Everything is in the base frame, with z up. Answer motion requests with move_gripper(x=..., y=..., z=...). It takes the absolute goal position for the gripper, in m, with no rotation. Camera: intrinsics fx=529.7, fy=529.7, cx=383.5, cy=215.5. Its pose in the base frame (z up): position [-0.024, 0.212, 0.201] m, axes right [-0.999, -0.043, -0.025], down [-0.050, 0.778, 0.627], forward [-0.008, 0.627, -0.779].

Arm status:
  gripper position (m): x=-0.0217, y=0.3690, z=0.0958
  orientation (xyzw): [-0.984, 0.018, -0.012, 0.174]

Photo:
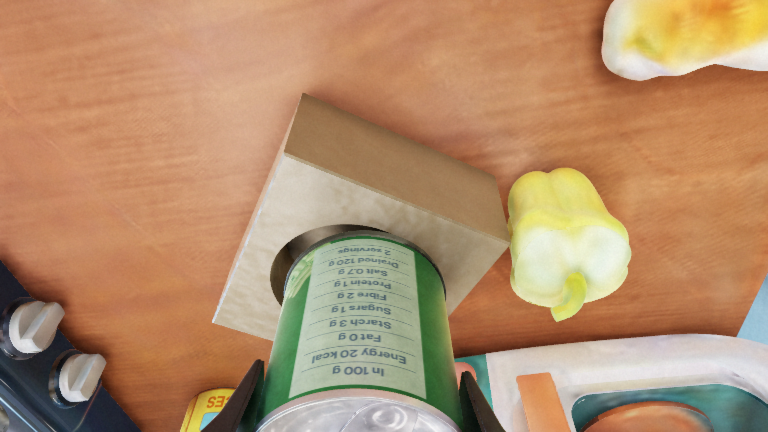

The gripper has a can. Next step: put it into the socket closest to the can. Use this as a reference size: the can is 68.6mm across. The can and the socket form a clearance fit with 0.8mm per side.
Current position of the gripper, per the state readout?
x=-0.0217, y=0.3690, z=0.0958
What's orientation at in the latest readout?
[-0.984, 0.018, -0.012, 0.174]
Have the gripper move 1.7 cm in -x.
move_gripper(x=-0.0387, y=0.3690, z=0.0958)
